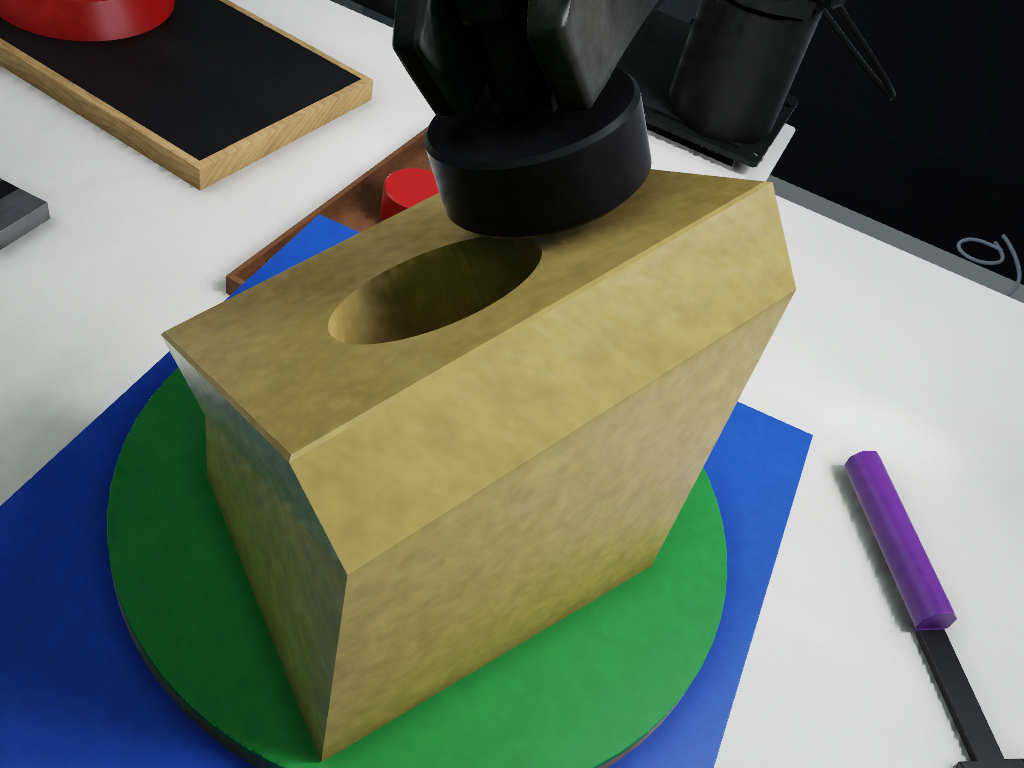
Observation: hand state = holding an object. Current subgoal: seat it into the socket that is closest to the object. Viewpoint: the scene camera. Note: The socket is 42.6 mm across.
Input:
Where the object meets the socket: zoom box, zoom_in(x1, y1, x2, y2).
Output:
zoom_in(250, 0, 880, 630)
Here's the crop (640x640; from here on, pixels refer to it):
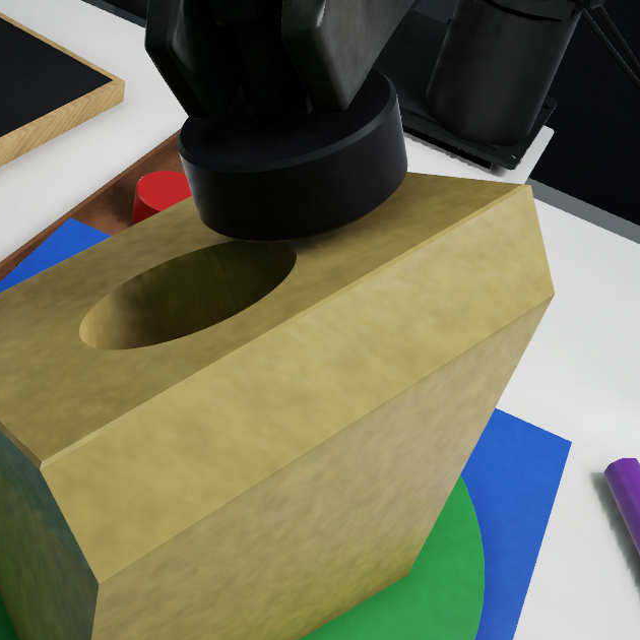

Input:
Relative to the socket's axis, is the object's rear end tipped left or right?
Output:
right

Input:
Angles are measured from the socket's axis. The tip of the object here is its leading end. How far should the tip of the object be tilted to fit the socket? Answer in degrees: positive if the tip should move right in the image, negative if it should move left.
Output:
+3°

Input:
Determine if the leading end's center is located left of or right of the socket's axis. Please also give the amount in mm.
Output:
right, 27.3 mm

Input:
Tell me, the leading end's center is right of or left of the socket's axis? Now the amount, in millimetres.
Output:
right, 27.3 mm

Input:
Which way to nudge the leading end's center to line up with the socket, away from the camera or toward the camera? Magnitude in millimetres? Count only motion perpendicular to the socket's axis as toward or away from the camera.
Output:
toward, 16.3 mm

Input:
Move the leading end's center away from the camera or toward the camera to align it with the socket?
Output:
toward

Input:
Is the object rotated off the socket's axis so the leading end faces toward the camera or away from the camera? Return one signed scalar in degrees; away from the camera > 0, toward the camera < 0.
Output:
12

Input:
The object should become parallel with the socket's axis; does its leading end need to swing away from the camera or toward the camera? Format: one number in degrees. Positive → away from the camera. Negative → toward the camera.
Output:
-12
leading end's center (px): (301, 185)
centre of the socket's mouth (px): (186, 290)
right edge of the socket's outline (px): (295, 250)
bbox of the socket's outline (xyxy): [79, 238, 295, 349]
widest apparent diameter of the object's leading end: 216 px
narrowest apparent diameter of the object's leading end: 101 px
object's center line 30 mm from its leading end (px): (266, 37)
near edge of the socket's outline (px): (193, 333)
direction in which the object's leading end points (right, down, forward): [0.23, 0.75, 0.62]
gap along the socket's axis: 6.4 mm
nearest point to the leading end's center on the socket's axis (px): (174, 259)
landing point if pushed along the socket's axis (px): (311, 215)
